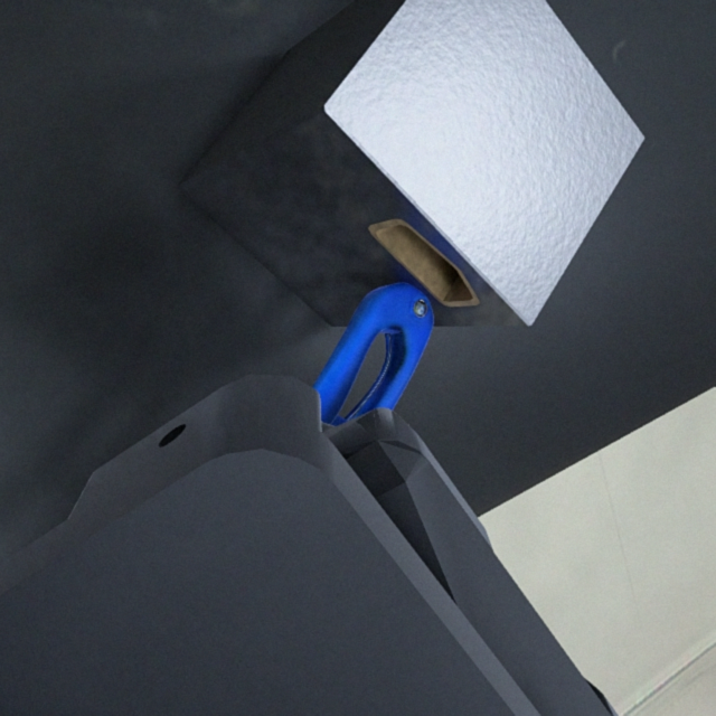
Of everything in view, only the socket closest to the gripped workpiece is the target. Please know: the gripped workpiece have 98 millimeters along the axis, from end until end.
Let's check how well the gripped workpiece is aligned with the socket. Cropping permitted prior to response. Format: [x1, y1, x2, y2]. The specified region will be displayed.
[240, 220, 560, 540]
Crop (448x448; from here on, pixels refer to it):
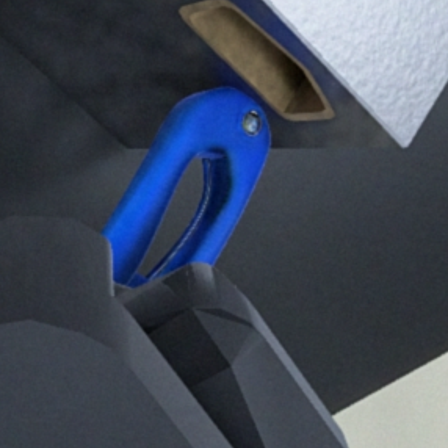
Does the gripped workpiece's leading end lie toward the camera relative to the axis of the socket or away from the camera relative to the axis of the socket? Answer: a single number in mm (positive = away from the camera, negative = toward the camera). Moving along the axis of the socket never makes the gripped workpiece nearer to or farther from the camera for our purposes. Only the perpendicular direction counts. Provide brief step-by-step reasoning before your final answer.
Leading end at (241, 101), socket at (262, 62)
Gap along the axis ≈ 0.9 mm
Pushed straight in, it lands at (243, 97)
Its miss has a component of 38.7 px away from the camera
Scale that way ≈ 2.53 px/mm
Offset = 38.7 / 2.53 = 15.3 mm
So: 15.3
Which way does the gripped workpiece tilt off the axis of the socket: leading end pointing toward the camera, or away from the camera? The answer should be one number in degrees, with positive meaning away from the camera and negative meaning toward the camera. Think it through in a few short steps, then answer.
If it were straight, the gripped workpiece would be seen about 68° from end-on
It's seen about 61° from end-on
Its back end leans 68 - 61 = 7° toward the camera, so its leading end points away from the camera
So: 7
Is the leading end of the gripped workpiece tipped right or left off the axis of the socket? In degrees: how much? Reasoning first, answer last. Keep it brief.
Leading end at (241, 101)
30 mm back along its center line: (158, 248)
If it were straight, that would be at (143, 246)
The difference has a component of 12.9 px right
At about 6.34 px/mm, that's 12.9 / 6.34 = 2.0 mm
Its back end leans asin(2.0 / 30) = 4° that way, so its leading end points left
So: left, 4 degrees
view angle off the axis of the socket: 65 degrees
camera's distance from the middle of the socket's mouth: 16.7 cm
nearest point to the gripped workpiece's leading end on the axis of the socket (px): (259, 67)
